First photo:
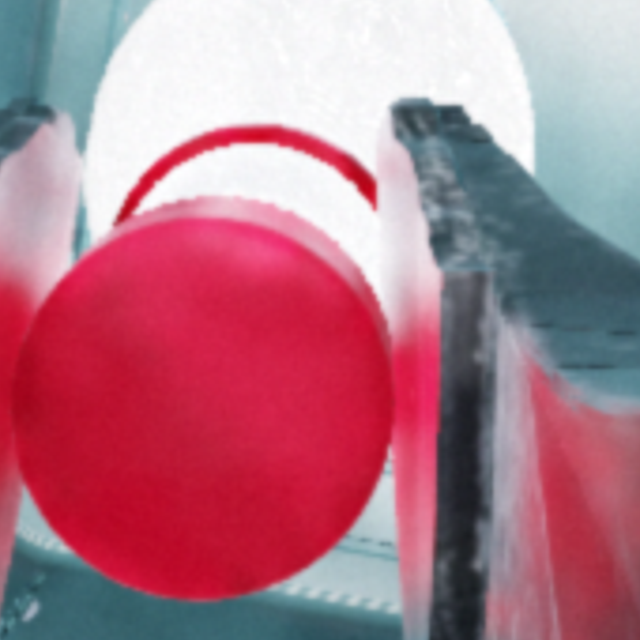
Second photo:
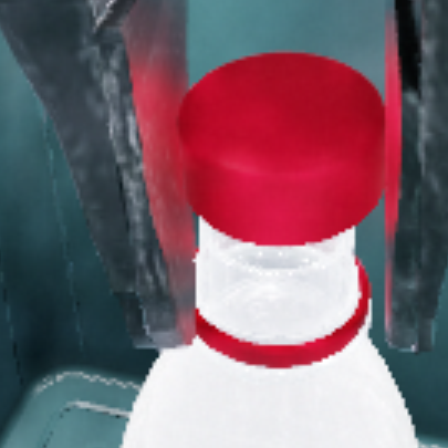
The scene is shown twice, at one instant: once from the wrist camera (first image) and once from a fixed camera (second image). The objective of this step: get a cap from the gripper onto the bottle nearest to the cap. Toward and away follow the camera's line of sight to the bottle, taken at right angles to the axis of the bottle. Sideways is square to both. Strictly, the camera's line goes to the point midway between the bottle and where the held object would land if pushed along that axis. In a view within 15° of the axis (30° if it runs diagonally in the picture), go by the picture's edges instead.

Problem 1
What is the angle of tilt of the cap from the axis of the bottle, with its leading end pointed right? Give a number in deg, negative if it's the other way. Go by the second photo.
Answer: 4

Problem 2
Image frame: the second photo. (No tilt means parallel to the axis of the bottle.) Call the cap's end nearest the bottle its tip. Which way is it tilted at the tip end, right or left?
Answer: right

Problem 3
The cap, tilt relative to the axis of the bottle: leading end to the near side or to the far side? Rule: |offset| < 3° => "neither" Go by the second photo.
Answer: far side

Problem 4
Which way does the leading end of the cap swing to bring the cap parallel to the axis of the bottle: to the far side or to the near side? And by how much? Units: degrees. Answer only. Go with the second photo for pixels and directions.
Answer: near side, 6°

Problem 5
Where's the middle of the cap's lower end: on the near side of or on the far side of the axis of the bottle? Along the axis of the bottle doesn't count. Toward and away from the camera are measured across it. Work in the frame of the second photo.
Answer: far side

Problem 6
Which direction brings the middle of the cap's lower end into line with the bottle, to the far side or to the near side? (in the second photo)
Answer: near side

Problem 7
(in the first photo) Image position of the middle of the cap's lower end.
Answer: [216, 372]

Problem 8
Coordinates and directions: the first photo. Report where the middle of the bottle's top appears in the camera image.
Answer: [238, 317]

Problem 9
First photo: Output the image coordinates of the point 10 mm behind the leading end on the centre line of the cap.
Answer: [205, 401]

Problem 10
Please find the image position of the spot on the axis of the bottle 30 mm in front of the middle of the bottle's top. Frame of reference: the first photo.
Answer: [181, 443]

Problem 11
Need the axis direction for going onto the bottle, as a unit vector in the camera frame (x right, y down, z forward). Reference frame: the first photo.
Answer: [0.04, -0.11, 0.99]

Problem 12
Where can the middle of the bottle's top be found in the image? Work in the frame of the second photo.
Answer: [276, 222]

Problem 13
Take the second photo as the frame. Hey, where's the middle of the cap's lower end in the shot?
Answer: [283, 173]

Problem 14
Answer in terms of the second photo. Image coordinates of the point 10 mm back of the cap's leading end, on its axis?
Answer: [280, 124]

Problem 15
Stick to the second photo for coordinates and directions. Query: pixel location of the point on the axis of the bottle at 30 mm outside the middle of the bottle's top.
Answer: [280, 56]

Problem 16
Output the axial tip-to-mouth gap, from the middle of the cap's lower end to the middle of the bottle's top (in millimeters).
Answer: 8 mm

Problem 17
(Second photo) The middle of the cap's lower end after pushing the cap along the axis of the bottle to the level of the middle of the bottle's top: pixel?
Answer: [282, 212]

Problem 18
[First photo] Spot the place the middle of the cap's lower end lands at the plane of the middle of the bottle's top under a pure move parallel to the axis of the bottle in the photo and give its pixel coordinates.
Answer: [229, 344]
